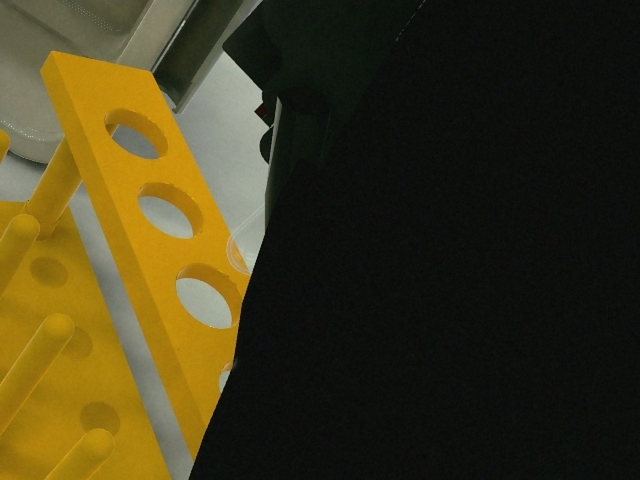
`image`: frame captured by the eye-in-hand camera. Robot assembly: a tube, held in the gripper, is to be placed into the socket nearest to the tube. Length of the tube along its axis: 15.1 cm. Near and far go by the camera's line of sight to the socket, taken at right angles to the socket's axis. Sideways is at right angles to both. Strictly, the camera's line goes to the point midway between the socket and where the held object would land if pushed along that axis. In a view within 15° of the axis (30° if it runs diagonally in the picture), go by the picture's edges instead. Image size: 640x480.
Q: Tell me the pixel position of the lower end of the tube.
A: (234, 265)
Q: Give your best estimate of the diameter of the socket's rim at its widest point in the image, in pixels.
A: 77
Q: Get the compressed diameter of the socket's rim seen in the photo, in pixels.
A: 52
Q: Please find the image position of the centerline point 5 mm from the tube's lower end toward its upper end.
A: (246, 254)
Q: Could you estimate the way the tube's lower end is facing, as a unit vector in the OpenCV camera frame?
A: [-0.72, 0.63, 0.28]
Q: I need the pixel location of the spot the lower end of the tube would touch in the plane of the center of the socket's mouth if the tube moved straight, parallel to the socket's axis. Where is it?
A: (217, 284)
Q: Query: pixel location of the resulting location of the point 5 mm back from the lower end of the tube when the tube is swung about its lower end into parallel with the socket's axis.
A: (244, 255)
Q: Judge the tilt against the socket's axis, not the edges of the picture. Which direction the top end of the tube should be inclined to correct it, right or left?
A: It should be inclined to the left.
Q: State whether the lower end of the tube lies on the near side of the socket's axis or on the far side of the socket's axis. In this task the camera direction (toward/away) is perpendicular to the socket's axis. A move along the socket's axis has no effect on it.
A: far side
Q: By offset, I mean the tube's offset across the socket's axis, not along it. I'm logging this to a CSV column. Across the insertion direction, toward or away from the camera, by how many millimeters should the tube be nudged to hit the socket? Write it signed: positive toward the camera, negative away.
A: 5
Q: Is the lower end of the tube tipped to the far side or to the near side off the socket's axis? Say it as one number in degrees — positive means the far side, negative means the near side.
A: -16
